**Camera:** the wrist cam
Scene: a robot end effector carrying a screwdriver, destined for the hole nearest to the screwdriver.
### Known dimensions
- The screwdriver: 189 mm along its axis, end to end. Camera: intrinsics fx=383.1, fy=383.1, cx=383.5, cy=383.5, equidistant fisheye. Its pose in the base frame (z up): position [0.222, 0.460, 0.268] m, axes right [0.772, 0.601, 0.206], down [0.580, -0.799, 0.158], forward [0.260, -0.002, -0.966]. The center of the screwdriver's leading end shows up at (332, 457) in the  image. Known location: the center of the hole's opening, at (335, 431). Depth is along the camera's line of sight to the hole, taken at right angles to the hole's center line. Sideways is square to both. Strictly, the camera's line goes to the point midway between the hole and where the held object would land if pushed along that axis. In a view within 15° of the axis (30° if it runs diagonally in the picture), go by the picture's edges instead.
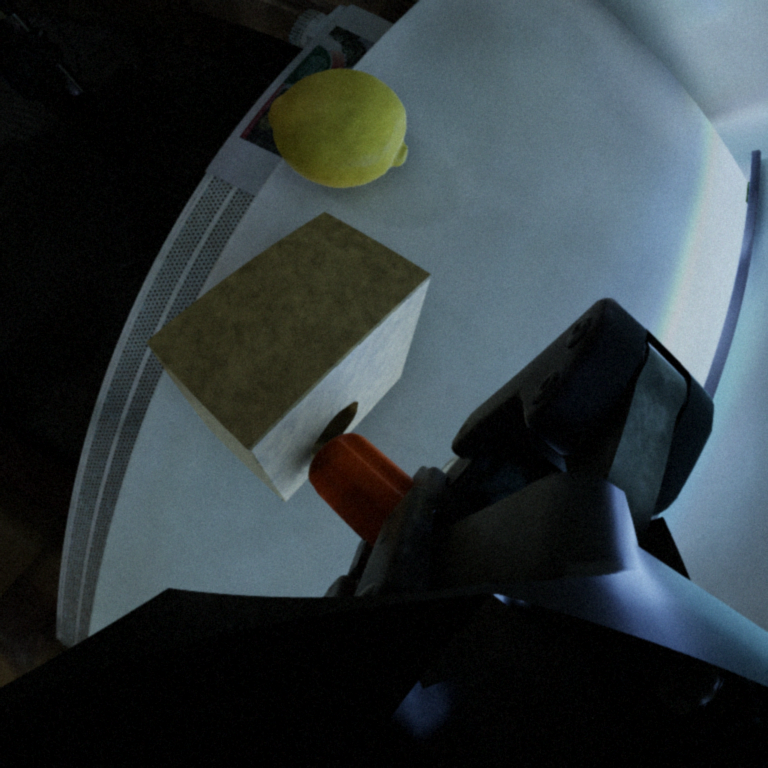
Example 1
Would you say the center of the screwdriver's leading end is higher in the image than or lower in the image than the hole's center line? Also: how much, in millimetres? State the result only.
lower, 9.0 mm
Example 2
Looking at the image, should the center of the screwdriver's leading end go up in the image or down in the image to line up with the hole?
up
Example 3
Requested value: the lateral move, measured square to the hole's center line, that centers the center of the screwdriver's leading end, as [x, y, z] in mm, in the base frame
[1.1, 8.7, -2.1]
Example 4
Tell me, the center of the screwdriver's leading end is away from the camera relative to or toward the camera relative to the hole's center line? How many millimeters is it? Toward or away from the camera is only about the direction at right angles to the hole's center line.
toward, 0.5 mm
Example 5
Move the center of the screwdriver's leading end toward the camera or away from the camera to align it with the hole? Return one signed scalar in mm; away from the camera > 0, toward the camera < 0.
0.5
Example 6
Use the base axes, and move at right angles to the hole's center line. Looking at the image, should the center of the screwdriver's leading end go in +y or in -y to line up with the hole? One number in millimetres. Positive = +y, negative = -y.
8.7
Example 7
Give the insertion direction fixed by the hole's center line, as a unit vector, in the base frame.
[-0.89, 0.00, -0.46]
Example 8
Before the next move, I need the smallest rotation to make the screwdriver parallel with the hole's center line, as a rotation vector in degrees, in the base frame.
[0, 18, 0]
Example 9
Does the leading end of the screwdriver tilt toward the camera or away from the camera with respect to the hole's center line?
away
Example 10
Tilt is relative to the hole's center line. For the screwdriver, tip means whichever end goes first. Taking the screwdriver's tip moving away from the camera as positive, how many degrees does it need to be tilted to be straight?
-18°
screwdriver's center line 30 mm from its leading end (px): (383, 505)
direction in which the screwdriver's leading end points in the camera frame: [-0.69, -0.51, 0.51]
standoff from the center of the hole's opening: 6.1 mm
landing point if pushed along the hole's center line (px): (320, 447)
